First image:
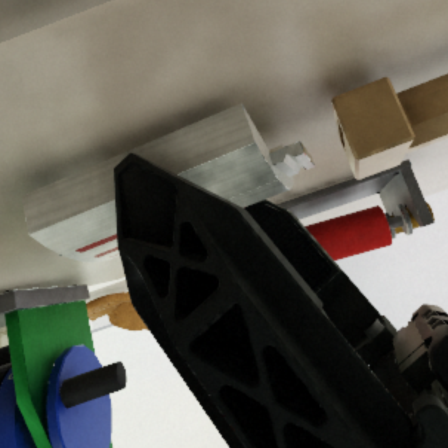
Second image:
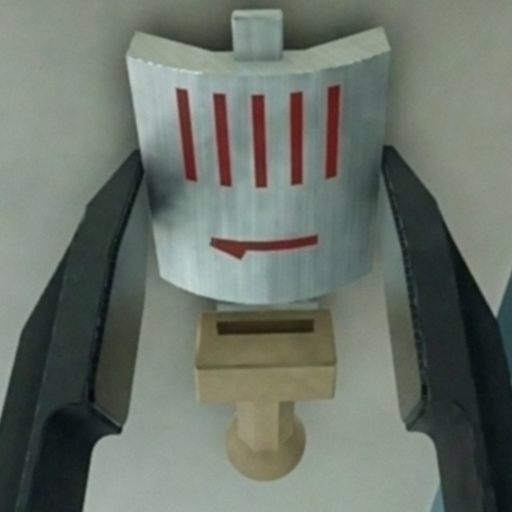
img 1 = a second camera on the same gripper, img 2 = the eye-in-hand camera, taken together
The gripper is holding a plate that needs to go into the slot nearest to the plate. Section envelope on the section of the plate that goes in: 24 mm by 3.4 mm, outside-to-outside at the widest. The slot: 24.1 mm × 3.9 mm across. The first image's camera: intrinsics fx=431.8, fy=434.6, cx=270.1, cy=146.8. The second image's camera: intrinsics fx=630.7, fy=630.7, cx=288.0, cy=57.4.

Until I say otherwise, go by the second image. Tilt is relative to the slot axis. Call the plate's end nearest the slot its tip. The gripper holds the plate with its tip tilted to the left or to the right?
The tip is tilted to the right.

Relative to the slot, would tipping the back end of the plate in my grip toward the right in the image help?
Yes

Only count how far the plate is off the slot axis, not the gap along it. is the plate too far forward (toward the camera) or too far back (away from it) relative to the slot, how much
too far forward, 2 mm

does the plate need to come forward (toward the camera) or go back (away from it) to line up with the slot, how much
back, 2 mm

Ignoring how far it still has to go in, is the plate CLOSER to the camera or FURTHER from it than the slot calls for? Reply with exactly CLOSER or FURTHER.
CLOSER
